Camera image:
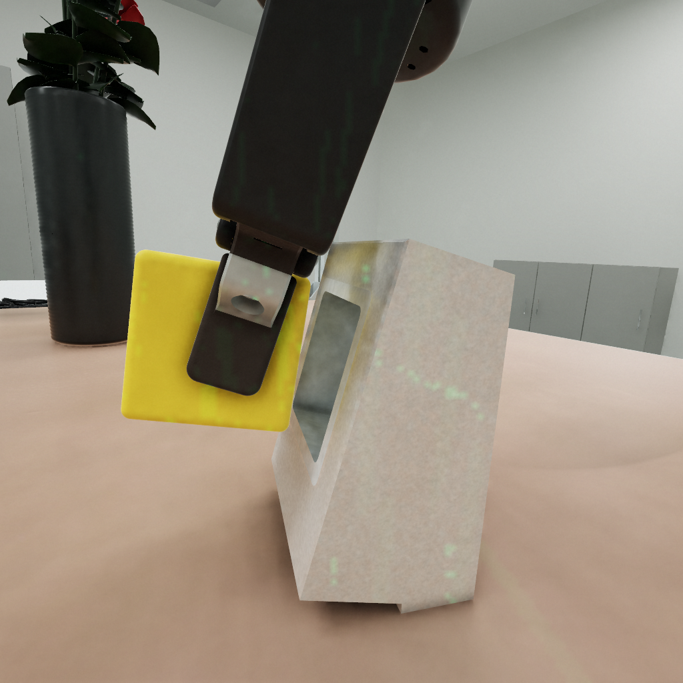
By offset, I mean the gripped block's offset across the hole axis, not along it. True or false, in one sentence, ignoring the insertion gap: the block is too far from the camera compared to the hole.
True, it is too far from the camera.

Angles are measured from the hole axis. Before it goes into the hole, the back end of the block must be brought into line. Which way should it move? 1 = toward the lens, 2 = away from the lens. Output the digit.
1

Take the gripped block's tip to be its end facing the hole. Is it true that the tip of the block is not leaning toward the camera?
No

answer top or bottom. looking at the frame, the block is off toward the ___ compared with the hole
top

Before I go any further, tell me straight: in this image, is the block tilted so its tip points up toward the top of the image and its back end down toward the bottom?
Yes
